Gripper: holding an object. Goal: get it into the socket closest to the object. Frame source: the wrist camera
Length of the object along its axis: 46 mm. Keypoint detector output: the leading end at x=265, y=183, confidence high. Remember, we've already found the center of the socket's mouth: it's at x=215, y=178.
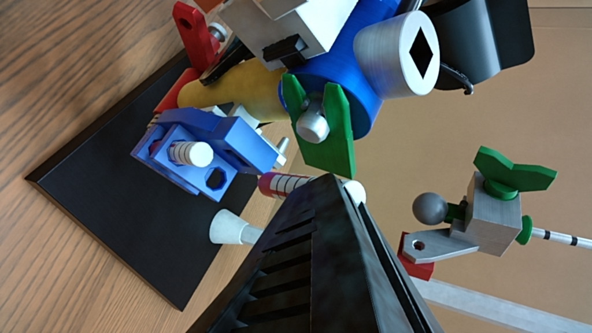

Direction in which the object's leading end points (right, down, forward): [-0.53, -0.04, 0.84]
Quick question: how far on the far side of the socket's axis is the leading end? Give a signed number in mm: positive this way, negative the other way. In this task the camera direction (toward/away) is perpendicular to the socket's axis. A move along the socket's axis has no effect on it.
0.2
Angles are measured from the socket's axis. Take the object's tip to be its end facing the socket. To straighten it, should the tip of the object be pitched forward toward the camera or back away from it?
The tip should be pitched forward toward the camera.
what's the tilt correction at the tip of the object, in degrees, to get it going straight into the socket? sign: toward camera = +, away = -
+11°
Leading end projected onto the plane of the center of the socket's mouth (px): x=217, y=174
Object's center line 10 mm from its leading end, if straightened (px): x=283, y=186
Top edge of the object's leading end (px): x=267, y=172
